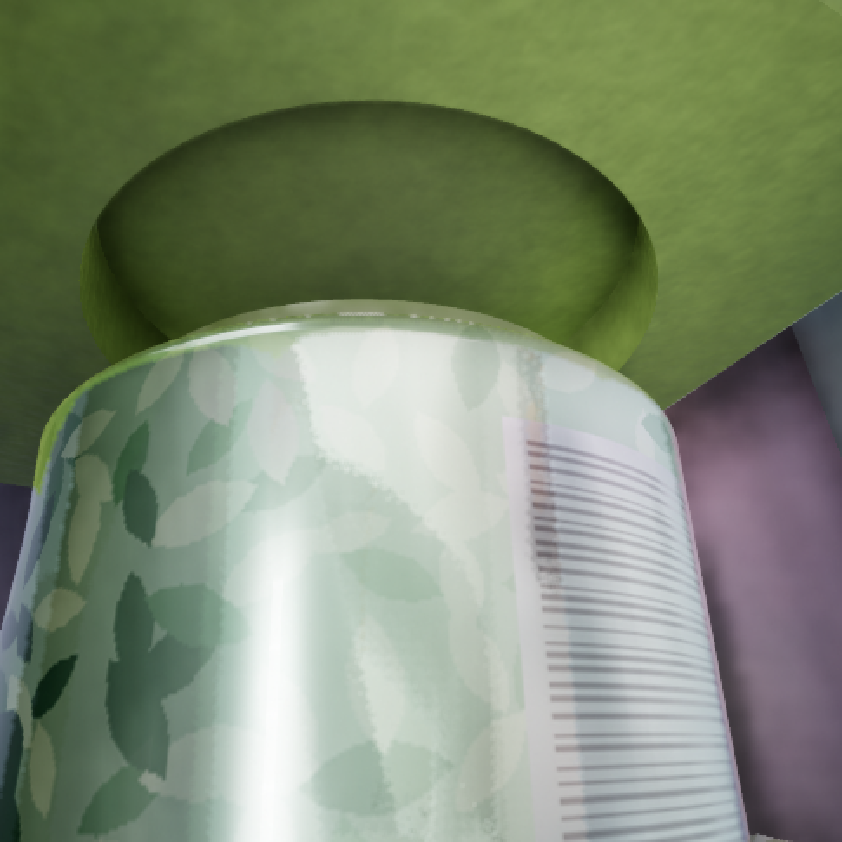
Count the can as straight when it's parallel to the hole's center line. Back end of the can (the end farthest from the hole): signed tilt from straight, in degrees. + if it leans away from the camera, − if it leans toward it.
4°

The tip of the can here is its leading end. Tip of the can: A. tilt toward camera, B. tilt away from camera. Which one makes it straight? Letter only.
B

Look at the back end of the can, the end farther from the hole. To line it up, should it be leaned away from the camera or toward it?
Toward it

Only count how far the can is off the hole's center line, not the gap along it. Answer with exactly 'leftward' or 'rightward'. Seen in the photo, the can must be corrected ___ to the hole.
rightward
